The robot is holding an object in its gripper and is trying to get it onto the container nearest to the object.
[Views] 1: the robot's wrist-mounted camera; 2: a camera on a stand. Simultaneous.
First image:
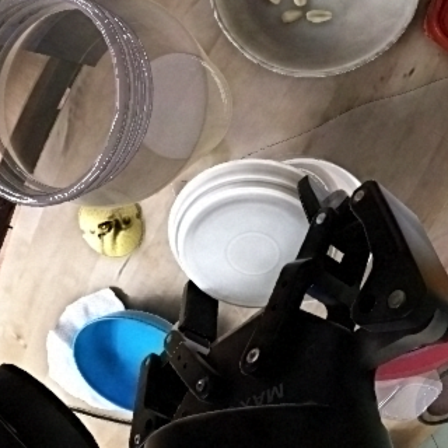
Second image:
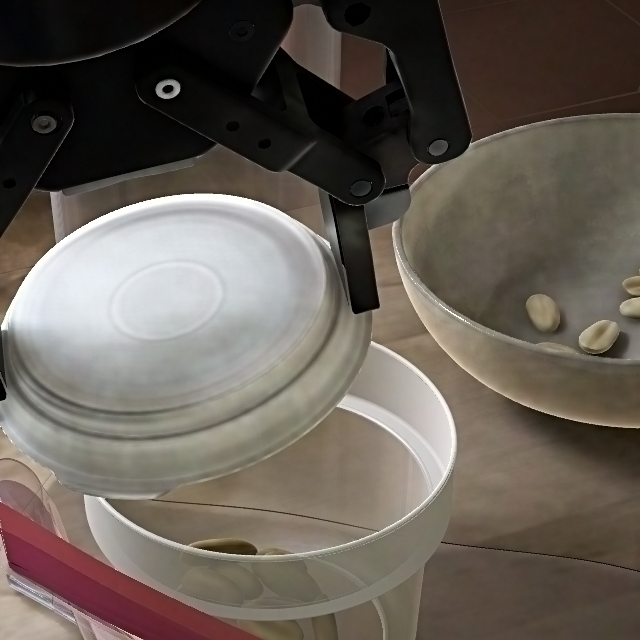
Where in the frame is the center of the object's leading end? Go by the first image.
(255, 241)
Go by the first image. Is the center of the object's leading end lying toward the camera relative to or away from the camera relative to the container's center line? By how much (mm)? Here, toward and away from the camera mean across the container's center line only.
Toward, 6 mm
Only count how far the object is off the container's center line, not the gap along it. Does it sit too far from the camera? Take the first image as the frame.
No.
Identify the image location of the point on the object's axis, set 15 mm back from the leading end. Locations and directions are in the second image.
(164, 302)
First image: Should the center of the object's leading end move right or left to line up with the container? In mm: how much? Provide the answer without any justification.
Right, 28 mm
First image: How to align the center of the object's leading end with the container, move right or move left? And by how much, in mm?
Right, 28 mm
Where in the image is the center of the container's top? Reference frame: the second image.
(265, 429)
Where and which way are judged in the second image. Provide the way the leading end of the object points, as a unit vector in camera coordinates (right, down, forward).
[0.16, 0.72, 0.68]
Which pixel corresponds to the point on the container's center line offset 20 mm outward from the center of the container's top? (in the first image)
(307, 247)
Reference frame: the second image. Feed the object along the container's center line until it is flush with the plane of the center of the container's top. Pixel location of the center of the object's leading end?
(179, 386)
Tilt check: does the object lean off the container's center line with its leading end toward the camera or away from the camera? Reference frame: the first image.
Toward
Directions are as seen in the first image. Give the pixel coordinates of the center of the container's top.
(303, 235)
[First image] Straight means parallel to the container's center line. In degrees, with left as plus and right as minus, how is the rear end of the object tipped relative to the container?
+4°
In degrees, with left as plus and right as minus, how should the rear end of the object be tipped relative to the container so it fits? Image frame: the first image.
-4°
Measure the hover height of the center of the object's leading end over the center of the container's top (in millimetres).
12 mm
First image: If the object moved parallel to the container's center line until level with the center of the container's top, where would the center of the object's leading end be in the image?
(255, 234)
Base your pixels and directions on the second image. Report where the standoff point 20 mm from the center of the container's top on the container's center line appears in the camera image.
(264, 362)
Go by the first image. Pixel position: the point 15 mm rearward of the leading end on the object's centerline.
(254, 256)
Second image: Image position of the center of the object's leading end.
(177, 347)
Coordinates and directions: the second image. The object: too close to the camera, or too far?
Too far
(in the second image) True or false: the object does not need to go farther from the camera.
True
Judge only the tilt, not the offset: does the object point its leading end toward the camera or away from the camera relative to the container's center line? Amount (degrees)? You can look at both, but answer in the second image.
Away, 9°
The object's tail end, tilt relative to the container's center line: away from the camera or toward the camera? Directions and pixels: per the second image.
Toward
